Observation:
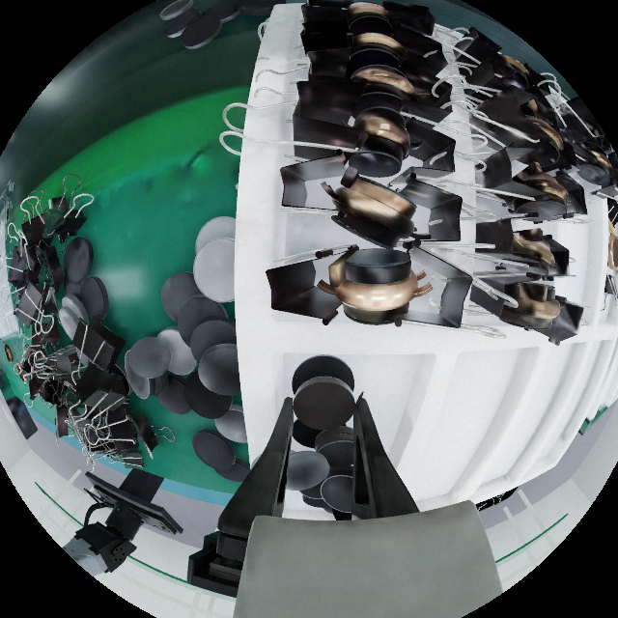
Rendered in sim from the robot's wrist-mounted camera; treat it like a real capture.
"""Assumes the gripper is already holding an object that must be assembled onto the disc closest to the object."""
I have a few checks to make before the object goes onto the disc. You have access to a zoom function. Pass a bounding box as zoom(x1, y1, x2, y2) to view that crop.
zoom(280, 320, 390, 430)
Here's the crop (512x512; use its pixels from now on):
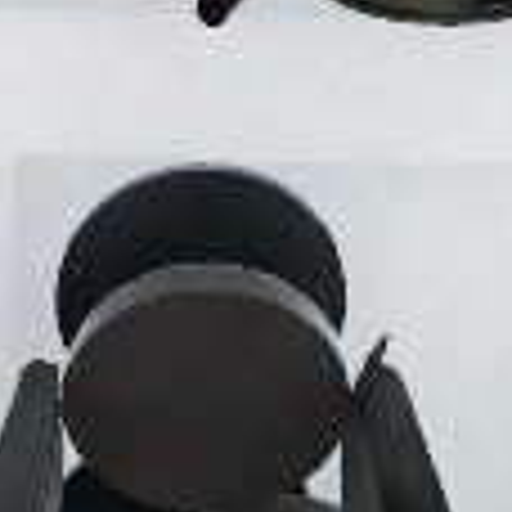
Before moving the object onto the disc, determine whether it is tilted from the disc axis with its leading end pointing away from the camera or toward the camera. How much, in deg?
0 degrees
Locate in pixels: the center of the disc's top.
(203, 309)
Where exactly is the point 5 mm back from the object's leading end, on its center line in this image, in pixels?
(205, 402)
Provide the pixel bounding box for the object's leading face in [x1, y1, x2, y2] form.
[69, 262, 342, 477]
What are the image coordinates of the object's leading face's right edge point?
(342, 371)
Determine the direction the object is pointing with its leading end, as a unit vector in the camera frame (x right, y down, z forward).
[0.05, -0.25, 0.97]
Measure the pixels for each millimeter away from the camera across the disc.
6.1
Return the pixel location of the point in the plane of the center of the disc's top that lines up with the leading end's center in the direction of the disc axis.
(203, 310)
